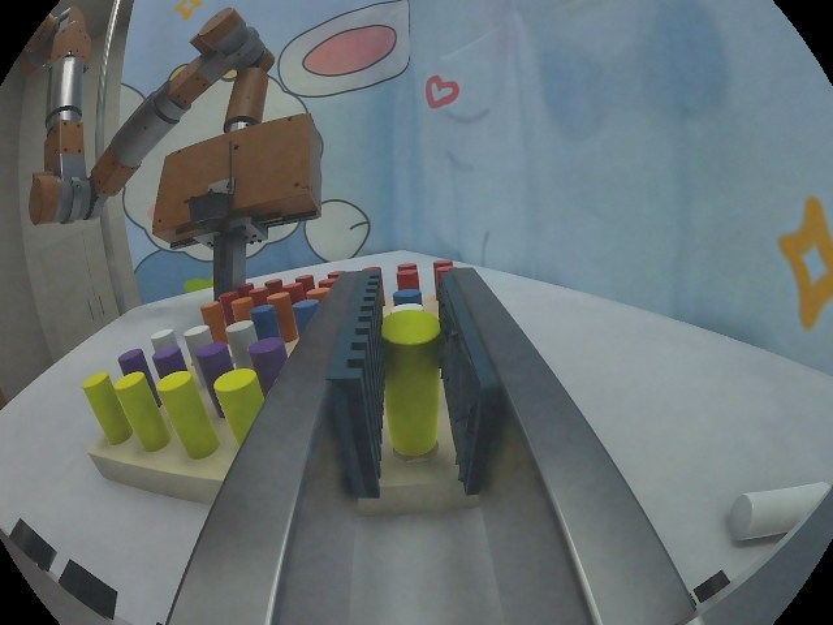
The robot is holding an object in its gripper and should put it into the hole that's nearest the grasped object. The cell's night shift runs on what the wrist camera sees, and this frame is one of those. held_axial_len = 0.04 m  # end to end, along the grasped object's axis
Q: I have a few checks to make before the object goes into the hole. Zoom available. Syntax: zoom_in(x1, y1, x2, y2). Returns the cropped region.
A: zoom_in(280, 240, 540, 500)
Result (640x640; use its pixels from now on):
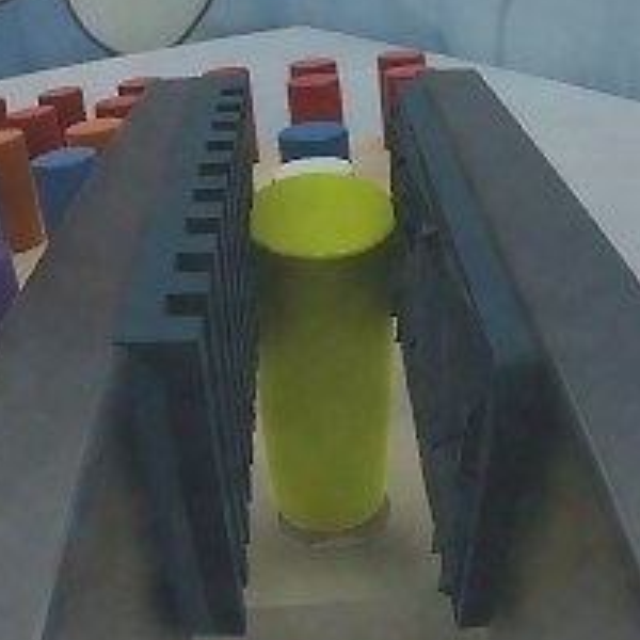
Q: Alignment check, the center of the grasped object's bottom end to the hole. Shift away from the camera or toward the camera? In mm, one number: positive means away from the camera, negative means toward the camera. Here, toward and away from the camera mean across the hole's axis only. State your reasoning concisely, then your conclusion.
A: Bottom at (328, 485), hole at (334, 509)
Gap along the axis ≈ 5.4 mm
Pushed straight in, it lands at (332, 517)
Its miss has a component of 7.6 px toward the camera
Scale that way ≈ 5.15 px/mm
Offset = 7.6 / 5.15 = 1.5 mm
Answer: 1.5
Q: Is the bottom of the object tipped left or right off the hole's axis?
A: left
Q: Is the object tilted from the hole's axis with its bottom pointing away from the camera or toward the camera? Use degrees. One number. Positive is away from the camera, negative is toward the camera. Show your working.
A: If it were straight, the object would be seen about 50° from end-on
It's seen about 38° from end-on
Its tail end leans 50 - 38 = 12° toward the camera, so its bottom points away from the camera
Answer: 12
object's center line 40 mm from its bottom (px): (319, 212)
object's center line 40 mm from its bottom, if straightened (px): (290, 175)
